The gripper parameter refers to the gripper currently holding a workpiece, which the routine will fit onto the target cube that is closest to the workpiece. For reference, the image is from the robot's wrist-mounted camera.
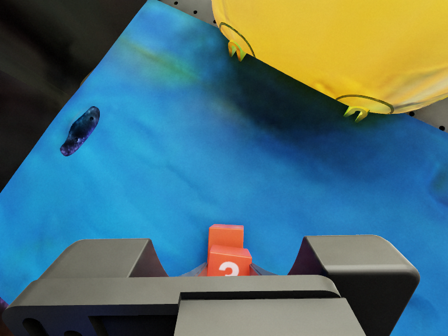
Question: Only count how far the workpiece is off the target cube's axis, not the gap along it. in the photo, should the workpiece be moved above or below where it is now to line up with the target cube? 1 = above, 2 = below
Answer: 1

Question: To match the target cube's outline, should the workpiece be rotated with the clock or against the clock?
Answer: against

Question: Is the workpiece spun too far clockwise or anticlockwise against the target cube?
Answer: clockwise

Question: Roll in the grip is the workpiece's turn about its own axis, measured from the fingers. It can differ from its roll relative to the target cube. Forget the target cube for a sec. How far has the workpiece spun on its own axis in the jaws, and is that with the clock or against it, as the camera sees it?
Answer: 7.8 degrees with the clock

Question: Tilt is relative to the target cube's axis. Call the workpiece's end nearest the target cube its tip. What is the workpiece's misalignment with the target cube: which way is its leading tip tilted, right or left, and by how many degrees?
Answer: Left, 4.5 degrees

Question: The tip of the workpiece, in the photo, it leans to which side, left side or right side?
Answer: left

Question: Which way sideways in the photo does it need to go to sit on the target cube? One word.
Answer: left

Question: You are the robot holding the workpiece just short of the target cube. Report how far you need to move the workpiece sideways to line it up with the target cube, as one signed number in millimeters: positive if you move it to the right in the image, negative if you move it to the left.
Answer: -2.4 mm
